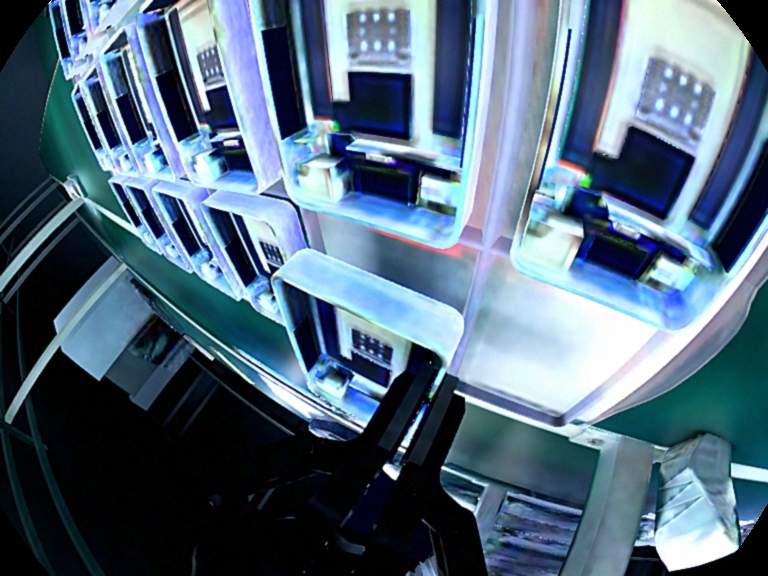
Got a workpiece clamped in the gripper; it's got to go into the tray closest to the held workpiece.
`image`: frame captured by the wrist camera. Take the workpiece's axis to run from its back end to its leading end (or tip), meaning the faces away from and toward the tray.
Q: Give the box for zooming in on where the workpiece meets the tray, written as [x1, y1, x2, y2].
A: [230, 60, 610, 440]
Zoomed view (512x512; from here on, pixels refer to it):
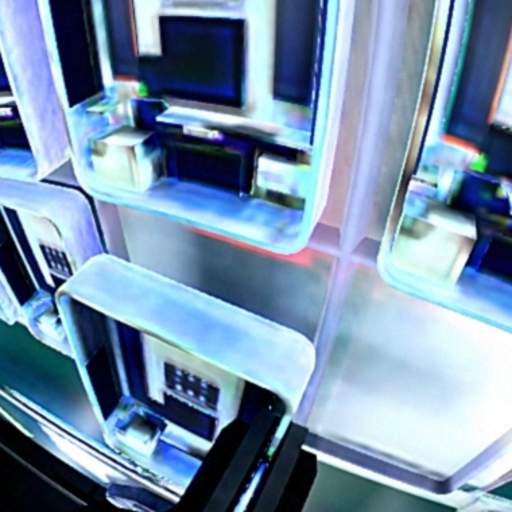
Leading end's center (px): (193, 393)
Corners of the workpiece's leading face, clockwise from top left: (95, 245), (322, 338), (255, 480), (130, 417)
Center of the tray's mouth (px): (211, 339)
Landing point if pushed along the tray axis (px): (226, 339)
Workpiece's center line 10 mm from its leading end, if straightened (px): (179, 415)
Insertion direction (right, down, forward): [0.47, -0.68, 0.56]
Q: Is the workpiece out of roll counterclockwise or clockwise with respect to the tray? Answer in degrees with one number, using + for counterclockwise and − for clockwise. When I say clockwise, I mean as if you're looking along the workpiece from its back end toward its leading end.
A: -5
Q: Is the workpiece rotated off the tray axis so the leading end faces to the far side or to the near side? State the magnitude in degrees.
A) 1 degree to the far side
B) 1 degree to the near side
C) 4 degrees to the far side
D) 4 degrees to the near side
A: C
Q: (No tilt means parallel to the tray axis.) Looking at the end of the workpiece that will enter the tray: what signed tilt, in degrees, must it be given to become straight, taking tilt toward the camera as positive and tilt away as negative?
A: 4°
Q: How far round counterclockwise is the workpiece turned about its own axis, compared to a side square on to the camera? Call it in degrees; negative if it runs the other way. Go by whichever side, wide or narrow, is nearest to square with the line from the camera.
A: 14
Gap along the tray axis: 26 mm
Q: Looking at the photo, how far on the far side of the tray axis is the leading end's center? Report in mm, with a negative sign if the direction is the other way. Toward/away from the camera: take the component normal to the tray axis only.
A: -6
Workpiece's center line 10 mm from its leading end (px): (179, 414)
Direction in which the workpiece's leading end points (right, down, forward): [0.46, -0.64, 0.61]
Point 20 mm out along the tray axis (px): (186, 377)
